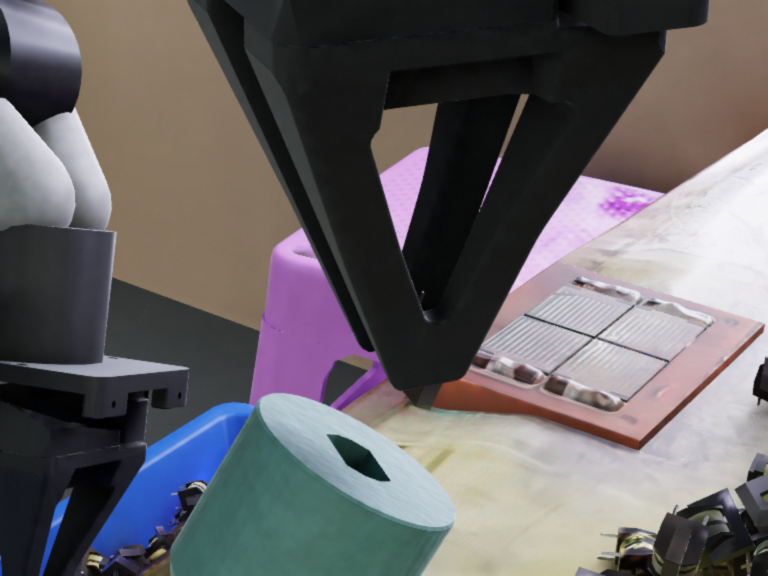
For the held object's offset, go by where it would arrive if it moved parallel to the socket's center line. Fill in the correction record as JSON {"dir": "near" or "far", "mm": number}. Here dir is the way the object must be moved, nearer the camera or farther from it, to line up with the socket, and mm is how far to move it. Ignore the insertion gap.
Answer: {"dir": "near", "mm": 1.7}

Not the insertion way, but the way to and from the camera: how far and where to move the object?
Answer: 1.7 mm closer to the camera

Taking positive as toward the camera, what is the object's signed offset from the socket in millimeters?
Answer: -1.7 mm

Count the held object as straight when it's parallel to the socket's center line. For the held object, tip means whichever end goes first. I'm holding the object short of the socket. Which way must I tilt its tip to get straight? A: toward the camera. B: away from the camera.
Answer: A

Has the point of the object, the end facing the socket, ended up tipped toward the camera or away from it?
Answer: Away from it

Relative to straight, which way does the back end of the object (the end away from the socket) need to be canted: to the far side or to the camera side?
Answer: Far side

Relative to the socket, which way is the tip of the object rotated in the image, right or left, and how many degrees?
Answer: Right, 7.0 degrees

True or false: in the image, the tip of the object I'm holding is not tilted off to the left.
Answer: True

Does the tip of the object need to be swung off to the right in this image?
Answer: No.

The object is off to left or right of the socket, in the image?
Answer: Right

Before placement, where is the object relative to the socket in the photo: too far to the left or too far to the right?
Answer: It's too far to the right.

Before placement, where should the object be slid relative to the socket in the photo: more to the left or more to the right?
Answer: It should be slid more to the left.
